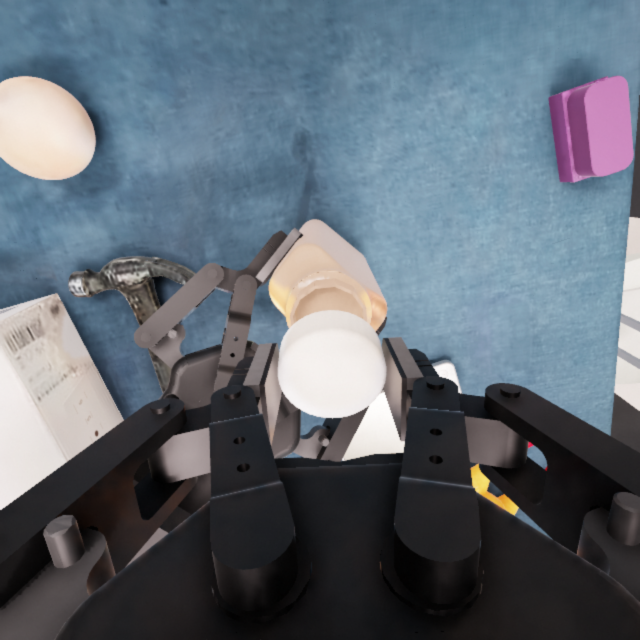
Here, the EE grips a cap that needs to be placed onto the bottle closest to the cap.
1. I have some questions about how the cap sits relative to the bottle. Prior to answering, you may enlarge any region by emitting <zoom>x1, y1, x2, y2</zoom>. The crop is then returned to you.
<zoom>210, 240, 420, 450</zoom>
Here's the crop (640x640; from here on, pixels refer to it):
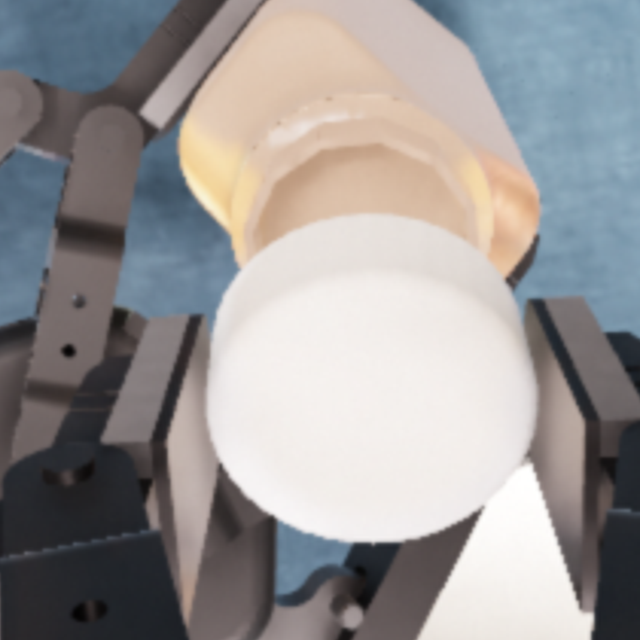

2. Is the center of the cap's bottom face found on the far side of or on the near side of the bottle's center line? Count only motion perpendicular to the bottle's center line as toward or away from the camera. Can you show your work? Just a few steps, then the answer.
Leading end at (368, 349), bottle at (362, 248)
Gap along the axis ≈ 24.2 mm
Pushed straight on, it lands at (366, 282)
Its miss has a component of 33.9 px to the far side
Scale that way ≈ 6.3 px/mm
Offset = 33.9 / 6.3 = 5.4 mm
=> far side

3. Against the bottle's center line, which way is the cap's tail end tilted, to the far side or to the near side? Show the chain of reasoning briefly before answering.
If it were straight, the cap would be seen about 24° from end-on
It's seen about 35° from end-on
Its tail end leans 35 - 24 = 11° to the far side, so its leading end points to the near side
=> far side

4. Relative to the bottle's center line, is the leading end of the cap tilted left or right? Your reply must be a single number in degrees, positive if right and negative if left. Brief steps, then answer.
Leading end at (368, 349)
10 mm back along its center line: (371, 395)
If it were straight, that would be at (370, 382)
The difference has a component of 0.6 px right
At about 8.08 px/mm, that's 0.6 / 8.08 = 0.1 mm
Its tail end leans asin(0.1 / 10) = 1° that way, so its leading end points left
=> -1
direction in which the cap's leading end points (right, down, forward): [-0.01, -0.50, 0.87]
